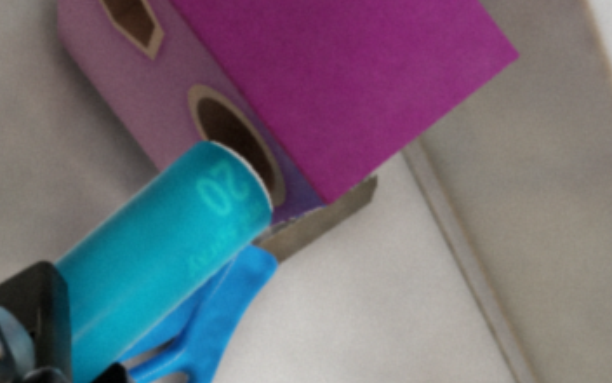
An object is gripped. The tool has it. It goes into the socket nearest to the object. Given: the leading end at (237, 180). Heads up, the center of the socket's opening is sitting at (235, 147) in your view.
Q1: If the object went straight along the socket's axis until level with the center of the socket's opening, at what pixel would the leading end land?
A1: (251, 169)
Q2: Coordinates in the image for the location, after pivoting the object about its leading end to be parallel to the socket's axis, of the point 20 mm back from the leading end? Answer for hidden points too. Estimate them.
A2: (163, 237)
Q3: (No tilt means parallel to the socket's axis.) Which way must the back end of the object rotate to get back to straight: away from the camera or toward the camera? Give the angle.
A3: Away from the camera, 7°
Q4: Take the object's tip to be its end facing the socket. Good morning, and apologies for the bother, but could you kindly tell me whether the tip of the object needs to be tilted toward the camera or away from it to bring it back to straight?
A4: Toward
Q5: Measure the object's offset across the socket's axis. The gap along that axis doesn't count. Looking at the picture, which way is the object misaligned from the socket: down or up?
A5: Down
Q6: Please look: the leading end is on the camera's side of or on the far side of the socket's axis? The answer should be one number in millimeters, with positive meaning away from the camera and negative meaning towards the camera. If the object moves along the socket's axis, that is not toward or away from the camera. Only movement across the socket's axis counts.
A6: 0
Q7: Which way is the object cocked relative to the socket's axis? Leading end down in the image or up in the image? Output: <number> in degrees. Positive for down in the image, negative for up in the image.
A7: -3
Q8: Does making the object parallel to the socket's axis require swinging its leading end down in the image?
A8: yes
